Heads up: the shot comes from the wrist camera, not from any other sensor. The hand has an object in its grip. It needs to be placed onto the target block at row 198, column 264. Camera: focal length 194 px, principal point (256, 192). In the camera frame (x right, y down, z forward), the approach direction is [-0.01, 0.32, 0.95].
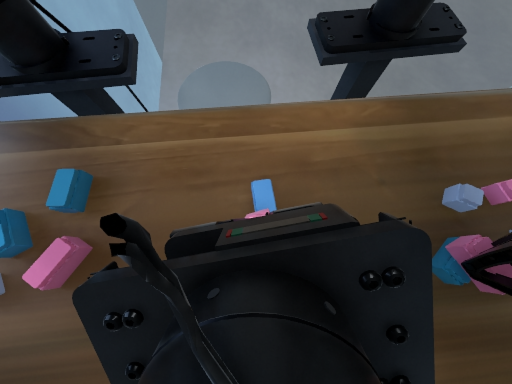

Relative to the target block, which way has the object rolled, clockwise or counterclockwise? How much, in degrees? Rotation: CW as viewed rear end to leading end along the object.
counterclockwise, 8°
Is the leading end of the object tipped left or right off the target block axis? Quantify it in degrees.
Unclear from this view: somewhere between 2° left and 34° right. A closer look or another angle would help.
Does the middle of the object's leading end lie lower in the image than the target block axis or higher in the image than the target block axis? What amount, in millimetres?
lower, 25 mm
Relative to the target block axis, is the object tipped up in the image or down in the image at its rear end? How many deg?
Hard to tell from this view: somewhere between 6° down and 43° down. A closer look or another angle would help.
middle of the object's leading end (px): (260, 222)
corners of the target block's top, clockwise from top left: (252, 180), (270, 178), (277, 216), (258, 219)
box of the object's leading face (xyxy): [246, 207, 275, 237]
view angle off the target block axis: 17°
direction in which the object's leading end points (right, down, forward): [0.06, -0.05, 1.00]
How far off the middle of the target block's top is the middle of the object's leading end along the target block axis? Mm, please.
Unclear at this size: about 2 to 21 mm. A closer look would help.
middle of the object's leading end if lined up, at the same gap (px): (265, 194)
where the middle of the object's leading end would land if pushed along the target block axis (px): (260, 224)
